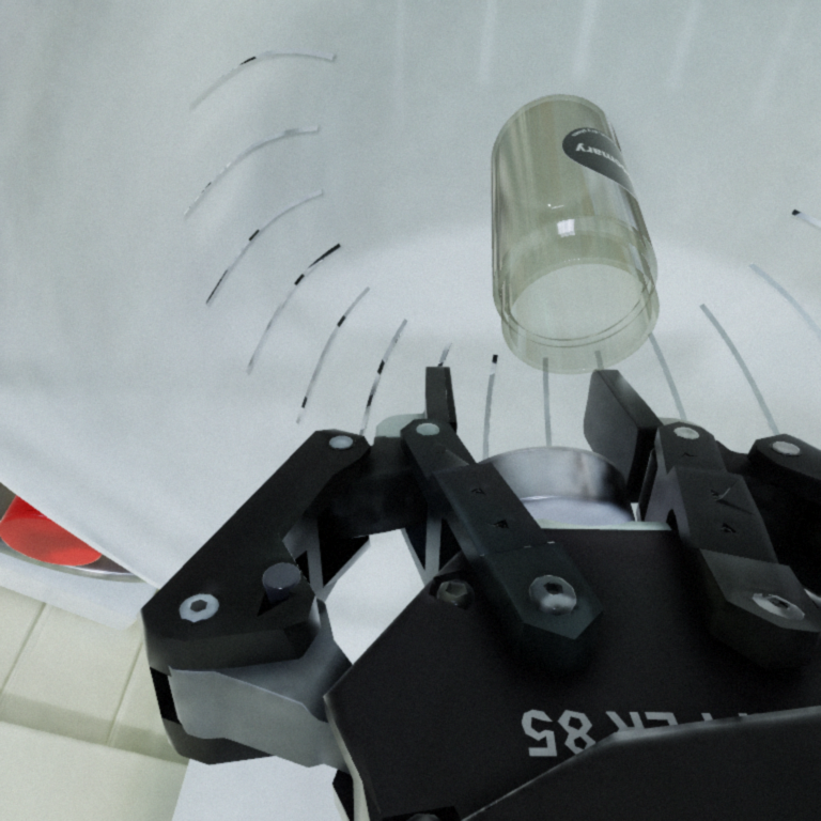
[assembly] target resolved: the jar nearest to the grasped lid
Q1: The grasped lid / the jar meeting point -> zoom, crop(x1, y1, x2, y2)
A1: crop(321, 140, 821, 640)
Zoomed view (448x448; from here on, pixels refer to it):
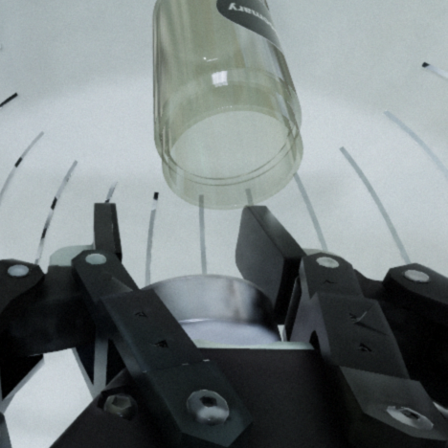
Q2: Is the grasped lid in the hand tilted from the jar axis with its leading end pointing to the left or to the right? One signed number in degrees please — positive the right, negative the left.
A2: -5
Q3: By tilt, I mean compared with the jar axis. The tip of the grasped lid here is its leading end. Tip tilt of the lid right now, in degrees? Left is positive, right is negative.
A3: +5°
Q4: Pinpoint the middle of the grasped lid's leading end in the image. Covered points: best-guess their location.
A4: (191, 317)
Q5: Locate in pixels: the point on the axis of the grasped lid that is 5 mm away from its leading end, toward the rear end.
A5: (193, 333)
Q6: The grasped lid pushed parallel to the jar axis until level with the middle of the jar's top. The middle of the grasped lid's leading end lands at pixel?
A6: (185, 230)
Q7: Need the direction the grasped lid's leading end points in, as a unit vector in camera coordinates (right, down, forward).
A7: [0.00, -0.78, 0.62]
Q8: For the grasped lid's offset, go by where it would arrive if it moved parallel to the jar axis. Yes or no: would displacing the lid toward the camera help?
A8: Yes
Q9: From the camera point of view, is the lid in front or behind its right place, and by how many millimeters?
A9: Behind, 26.3 mm
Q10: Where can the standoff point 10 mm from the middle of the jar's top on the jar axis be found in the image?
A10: (234, 187)
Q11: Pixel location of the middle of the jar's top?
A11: (230, 163)
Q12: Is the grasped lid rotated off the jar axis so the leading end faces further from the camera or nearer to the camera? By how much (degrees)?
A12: 3° nearer
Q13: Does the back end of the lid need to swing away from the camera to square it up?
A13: No
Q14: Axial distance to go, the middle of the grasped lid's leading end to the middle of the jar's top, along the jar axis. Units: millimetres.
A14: 33.6 mm
